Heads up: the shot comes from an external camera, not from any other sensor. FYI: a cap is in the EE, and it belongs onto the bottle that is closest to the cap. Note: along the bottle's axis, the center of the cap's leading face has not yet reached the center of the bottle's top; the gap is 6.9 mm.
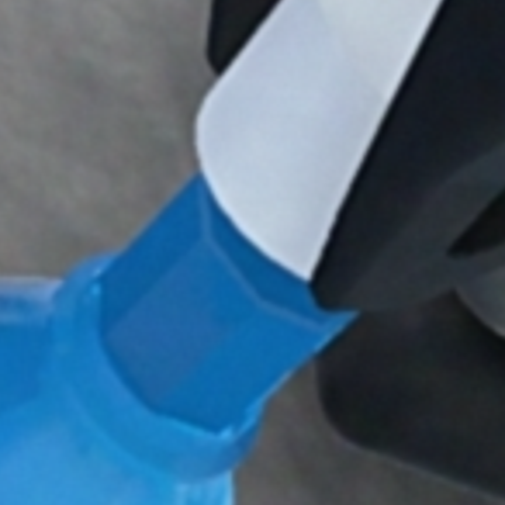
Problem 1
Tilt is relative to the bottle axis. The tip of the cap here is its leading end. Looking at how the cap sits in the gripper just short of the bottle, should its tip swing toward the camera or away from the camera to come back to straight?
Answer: Its tip should swing 7° toward the camera.
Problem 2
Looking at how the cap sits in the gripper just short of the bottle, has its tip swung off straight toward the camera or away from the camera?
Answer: Its tip has swung 7° away from the camera.
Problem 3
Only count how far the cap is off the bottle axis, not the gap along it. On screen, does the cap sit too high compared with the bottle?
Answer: Yes
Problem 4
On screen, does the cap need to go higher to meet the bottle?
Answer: No
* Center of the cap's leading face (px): (309, 177)
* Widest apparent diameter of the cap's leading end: 265 px
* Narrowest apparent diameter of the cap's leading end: 158 px
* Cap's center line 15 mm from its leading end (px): (381, 96)
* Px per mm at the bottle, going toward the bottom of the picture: 8.6
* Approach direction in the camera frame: [-0.61, 0.68, 0.41]
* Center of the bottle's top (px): (281, 241)
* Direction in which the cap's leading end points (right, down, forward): [-0.52, 0.68, 0.51]
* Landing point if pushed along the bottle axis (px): (274, 212)
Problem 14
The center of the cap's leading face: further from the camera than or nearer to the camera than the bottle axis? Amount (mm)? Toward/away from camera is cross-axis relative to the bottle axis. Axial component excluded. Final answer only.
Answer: Further, 3.1 mm
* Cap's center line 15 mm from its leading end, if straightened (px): (392, 95)
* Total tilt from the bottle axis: 8°
